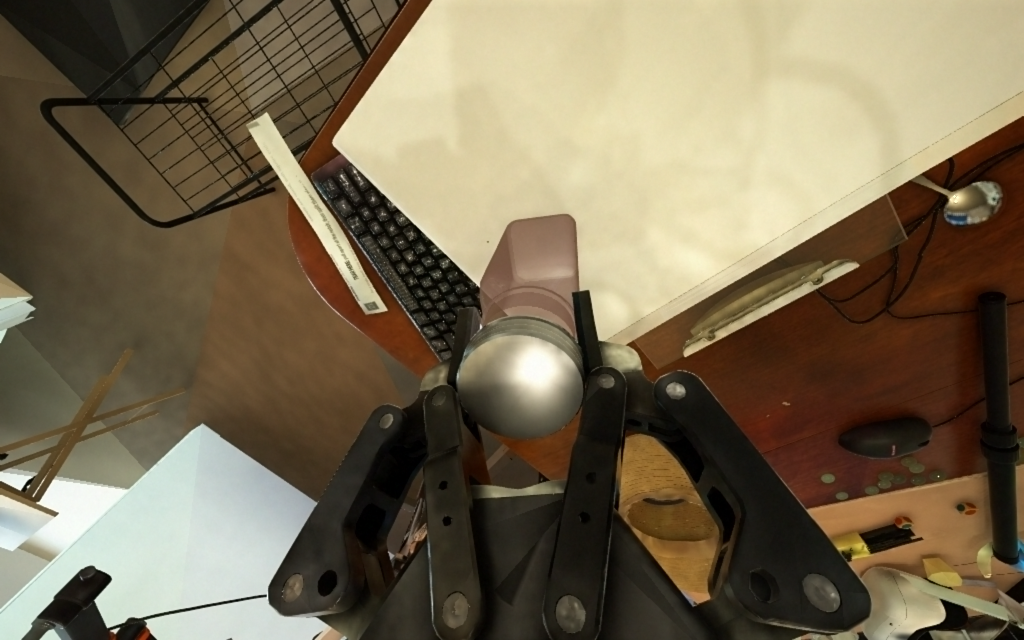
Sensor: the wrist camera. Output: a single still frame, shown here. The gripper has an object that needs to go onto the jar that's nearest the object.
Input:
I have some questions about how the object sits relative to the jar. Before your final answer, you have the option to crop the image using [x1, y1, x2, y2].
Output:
[430, 270, 630, 470]
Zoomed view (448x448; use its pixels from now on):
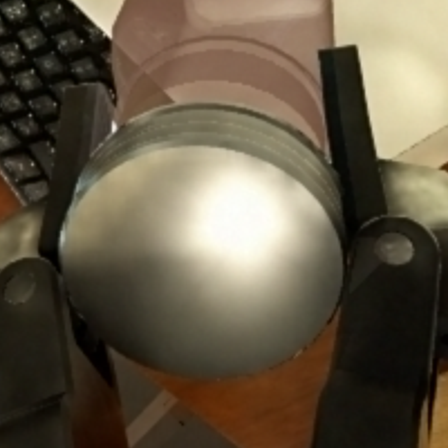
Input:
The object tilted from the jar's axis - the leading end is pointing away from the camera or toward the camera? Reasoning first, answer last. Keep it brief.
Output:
If it were straight, the object would be seen about 41° from end-on
It's seen about 34° from end-on
Its rear end leans 41 - 34 = 7° toward the camera, so its leading end points away from the camera
So: away
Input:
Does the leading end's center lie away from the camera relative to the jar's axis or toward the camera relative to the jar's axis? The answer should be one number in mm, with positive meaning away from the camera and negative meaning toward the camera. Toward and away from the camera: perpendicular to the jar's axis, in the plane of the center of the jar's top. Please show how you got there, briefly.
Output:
Leading end at [209, 226], jar at [214, 177]
Gap along the axis ≈ 10.6 mm
Pushed straight on, it lands at [213, 185]
Its miss has a component of 8.1 px away from the camera
Scale that way ≈ 4.73 px/mm
Offset = 8.1 / 4.73 = 1.7 mm
So: +1.7
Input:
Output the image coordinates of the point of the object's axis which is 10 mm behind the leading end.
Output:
[204, 264]
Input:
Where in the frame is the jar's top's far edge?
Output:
[205, 259]
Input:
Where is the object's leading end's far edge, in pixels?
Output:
[198, 334]
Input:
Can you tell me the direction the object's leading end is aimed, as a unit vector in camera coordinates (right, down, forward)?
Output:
[0.10, -0.43, 0.90]
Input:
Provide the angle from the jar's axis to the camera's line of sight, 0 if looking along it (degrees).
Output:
37
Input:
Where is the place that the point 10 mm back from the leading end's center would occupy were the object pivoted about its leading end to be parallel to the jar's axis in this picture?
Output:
[205, 270]
